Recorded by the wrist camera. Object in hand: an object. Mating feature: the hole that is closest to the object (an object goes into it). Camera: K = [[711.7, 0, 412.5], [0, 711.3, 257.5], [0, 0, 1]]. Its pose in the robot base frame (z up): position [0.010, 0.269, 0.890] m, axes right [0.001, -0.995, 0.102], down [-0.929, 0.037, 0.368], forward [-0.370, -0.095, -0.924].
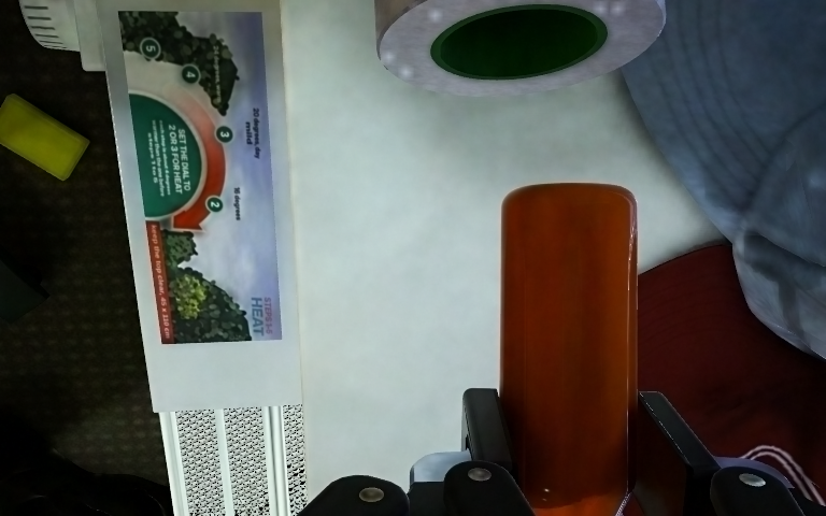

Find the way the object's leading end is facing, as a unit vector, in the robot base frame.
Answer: [0.93, -0.04, -0.37]
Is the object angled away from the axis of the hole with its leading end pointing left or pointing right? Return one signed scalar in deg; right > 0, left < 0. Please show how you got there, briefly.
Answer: Leading end at (568,187)
50 mm back along its center line: (566,413)
If it were straight, that would be at (586,418)
The difference has a component of 19.0 px left
At about 4.73 px/mm, that's 19.0 / 4.73 = 4.0 mm
Its tail end leans asin(4.0 / 50) = 5° that way, so its leading end points right
Answer: 5
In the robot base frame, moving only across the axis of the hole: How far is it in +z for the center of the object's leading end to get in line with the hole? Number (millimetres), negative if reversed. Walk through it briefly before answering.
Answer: Move right ≈ -8.6 mm, along [0.14, -0.96, 0.25]
Move away from the camera ≈ -3.5 mm, along [-0.47, -0.29, -0.83]
z: -8.6 × 0.25 + -3.5 × -0.83 = 0.8 mm
Answer: 0.8
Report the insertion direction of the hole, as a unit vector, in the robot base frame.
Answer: [0.87, 0.00, -0.49]
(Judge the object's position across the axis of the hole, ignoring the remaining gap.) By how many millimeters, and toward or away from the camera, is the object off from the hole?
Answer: 3.5 mm away from the camera.
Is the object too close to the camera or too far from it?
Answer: Too far
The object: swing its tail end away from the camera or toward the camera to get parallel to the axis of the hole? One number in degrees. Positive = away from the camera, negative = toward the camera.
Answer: -7
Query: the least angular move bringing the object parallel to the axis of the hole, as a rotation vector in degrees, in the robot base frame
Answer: [1, 8, 2]
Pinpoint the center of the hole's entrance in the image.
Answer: (517,46)
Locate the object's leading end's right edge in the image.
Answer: (631,186)
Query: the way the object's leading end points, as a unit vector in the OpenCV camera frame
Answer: [0.01, -1.00, 0.00]
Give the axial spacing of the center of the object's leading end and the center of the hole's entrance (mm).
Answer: 32.5
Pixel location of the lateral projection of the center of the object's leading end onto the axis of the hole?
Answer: (527,187)
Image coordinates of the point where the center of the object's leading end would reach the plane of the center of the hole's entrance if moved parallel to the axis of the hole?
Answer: (556,47)
